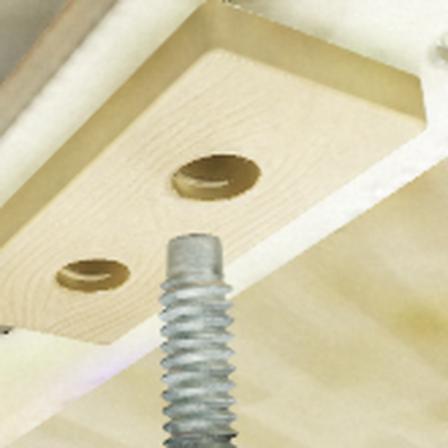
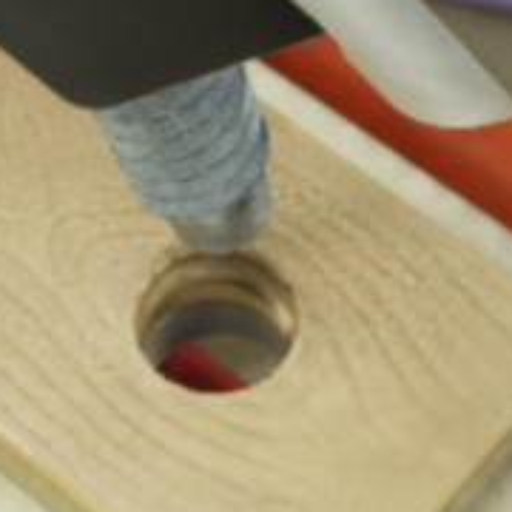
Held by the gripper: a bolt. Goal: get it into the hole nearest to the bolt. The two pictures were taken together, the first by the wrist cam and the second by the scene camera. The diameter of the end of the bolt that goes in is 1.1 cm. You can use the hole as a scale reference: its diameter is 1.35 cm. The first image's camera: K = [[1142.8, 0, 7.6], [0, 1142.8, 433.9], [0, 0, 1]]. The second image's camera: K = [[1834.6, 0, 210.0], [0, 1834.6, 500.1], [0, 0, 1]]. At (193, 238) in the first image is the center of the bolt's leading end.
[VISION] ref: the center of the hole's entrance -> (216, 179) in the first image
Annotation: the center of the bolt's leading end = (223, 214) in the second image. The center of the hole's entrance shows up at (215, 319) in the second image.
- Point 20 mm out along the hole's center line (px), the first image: (226, 295)
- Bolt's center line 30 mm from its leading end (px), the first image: (200, 434)
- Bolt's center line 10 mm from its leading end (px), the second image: (191, 141)
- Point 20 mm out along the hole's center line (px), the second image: (216, 193)
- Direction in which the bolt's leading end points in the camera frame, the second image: [0.25, 0.41, 0.88]
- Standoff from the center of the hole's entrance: 10.2 mm
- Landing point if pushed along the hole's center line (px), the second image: (223, 276)
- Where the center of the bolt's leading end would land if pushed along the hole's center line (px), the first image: (189, 181)
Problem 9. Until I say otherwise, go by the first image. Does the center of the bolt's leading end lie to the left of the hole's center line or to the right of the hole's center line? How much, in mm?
Left, 4.2 mm
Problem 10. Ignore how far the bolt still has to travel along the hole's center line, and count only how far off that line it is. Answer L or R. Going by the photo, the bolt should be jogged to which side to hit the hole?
R
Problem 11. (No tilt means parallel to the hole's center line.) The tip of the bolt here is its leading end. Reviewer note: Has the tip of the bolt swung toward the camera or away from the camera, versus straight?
The tip has swung 15° toward the camera.
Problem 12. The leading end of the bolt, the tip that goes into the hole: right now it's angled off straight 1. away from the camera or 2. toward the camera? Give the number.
2
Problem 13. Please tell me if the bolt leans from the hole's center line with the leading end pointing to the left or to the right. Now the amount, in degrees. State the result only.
Right, 3°
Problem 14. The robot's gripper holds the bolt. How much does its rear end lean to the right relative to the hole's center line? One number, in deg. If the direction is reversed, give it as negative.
-3
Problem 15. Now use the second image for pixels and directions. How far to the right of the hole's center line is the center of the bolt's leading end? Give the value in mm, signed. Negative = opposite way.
0.6
